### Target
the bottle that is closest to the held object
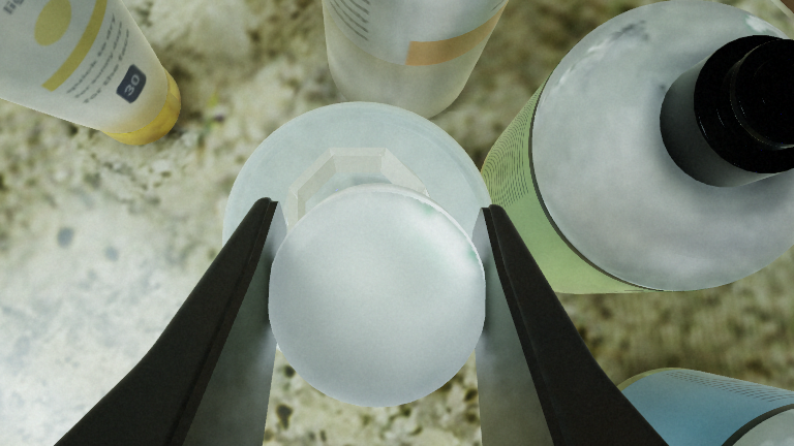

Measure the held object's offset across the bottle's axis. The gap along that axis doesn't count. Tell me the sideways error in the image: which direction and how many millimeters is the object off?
Right, 3.3 mm
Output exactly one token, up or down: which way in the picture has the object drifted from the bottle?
down
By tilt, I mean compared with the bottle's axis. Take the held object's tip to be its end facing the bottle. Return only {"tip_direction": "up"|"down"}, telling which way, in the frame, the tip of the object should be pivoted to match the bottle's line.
{"tip_direction": "down"}
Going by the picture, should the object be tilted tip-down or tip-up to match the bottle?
tip-down
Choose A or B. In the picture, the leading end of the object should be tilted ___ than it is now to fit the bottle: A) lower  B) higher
A
